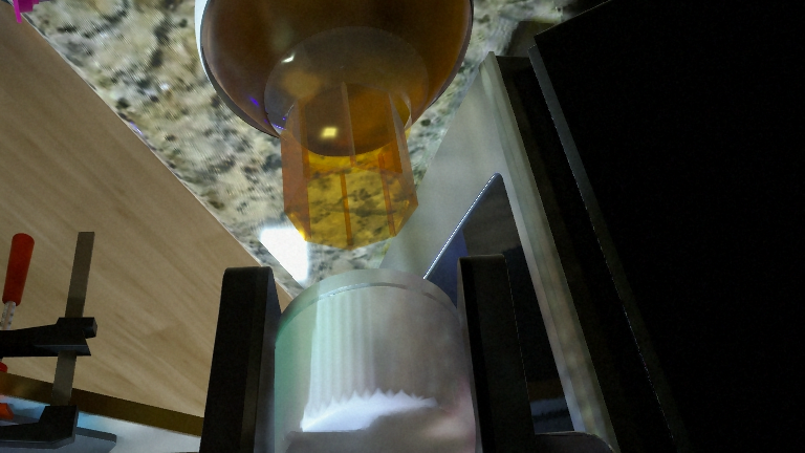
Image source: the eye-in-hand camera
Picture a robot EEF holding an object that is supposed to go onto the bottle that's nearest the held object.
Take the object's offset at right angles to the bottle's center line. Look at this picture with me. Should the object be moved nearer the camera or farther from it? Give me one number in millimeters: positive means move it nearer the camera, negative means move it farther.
-5.8 mm
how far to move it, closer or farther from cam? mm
farther, 5.8 mm
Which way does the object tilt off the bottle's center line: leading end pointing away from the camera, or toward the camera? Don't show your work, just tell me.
away
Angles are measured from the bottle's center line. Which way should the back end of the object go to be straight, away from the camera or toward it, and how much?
Away from the camera, 10 degrees.
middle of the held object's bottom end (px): (368, 336)
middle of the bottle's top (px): (352, 208)
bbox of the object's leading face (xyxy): [274, 268, 459, 396]
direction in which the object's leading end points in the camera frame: [-0.11, -0.64, 0.76]
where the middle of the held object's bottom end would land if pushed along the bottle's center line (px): (349, 188)
